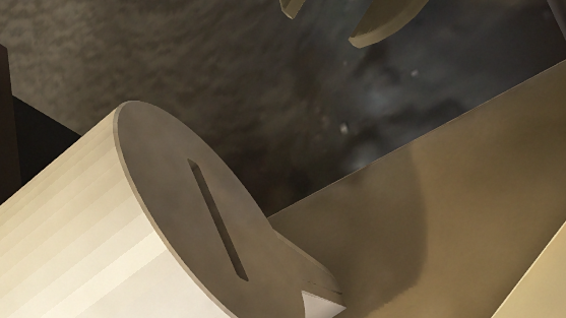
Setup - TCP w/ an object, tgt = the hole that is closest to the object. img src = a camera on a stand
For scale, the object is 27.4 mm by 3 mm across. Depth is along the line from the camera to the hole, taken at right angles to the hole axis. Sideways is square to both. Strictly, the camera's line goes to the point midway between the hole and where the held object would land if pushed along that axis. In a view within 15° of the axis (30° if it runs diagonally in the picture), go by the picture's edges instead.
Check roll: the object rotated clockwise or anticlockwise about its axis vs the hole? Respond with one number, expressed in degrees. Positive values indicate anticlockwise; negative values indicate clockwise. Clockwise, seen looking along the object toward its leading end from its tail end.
1.6
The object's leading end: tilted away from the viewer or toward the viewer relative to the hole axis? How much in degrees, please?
18.8 degrees toward
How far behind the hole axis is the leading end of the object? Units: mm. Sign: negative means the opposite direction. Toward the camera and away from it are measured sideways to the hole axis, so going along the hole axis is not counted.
-12.2
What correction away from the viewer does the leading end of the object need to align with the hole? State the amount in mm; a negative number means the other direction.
12.2
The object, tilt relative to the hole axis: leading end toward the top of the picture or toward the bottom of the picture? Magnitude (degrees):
20.3 degrees down
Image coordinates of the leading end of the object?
[319, 29]
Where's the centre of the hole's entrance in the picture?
[216, 217]
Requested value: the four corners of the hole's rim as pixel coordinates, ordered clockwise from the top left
[185, 156], [198, 164], [249, 282], [237, 276]
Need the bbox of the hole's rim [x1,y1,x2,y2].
[185, 156, 249, 282]
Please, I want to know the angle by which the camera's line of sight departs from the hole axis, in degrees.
71.3
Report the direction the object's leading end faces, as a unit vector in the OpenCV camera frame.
[-0.53, 0.84, 0.10]
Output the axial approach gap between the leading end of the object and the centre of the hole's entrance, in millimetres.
36.3
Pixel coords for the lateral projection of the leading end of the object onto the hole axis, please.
[381, 96]
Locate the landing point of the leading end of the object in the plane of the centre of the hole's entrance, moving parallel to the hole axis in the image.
[148, 165]
